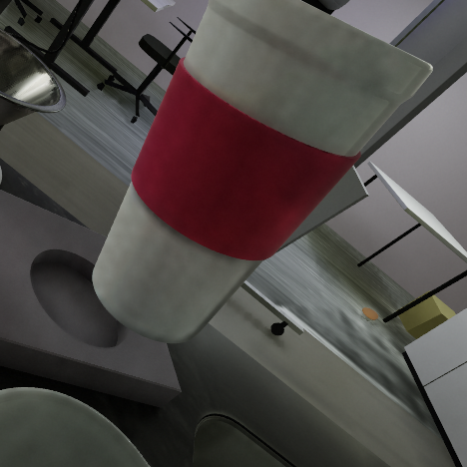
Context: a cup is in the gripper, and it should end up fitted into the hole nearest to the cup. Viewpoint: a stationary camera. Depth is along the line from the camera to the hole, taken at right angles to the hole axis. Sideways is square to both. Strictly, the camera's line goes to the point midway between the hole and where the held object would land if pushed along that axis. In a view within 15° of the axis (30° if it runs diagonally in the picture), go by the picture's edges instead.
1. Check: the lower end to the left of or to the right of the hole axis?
right
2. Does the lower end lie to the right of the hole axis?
yes
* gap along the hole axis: 36.7 mm
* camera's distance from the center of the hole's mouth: 31.3 cm
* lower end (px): x=146, y=297
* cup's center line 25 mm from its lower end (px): x=167, y=264
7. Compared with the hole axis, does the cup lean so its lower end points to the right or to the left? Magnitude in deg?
right, 11.9 degrees
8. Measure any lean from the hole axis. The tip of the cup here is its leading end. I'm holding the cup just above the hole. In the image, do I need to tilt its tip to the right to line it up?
No
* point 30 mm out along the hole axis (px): x=111, y=264
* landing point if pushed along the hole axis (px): x=107, y=334
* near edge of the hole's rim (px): x=53, y=320
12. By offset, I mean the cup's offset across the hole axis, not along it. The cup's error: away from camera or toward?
Toward the camera.
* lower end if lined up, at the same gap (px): x=118, y=257
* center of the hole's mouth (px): x=82, y=295
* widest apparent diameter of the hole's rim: 122 px
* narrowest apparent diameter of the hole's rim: 69 px
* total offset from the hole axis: 29.0 mm
